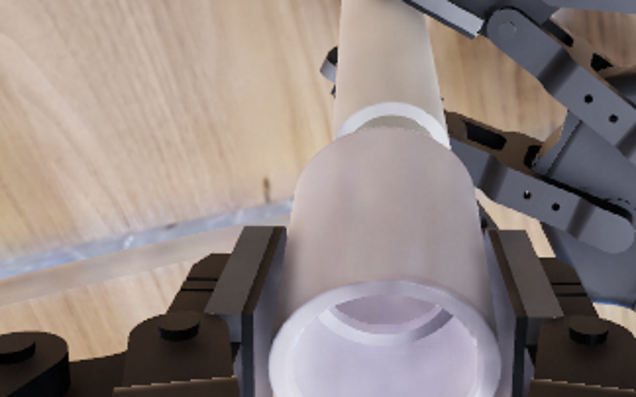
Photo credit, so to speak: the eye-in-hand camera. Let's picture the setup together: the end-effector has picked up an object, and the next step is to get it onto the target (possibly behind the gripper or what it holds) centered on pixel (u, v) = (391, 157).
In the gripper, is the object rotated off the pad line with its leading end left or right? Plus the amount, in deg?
left, 0.5 degrees
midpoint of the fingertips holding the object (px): (384, 294)
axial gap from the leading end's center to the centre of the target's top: 33.8 mm
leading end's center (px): (385, 205)
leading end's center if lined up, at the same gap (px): (395, 240)
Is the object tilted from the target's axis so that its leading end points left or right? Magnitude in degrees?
right, 1.3 degrees
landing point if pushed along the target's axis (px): (382, 126)
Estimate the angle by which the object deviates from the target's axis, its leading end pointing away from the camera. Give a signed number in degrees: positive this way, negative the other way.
-2.8
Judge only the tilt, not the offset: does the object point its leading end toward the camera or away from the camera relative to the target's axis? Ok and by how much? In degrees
toward, 2.8 degrees
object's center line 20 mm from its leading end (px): (385, 271)
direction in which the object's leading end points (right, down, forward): [-0.03, -0.48, 0.87]
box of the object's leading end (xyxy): [294, 126, 475, 277]
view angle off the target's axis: 27.6 degrees
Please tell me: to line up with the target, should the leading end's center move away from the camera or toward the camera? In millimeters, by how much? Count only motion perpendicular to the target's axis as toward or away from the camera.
away, 7.7 mm
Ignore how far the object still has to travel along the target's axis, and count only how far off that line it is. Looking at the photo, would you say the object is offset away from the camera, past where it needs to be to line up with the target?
No
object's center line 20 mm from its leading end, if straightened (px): (387, 266)
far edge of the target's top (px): (393, 209)
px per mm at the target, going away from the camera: 4.0
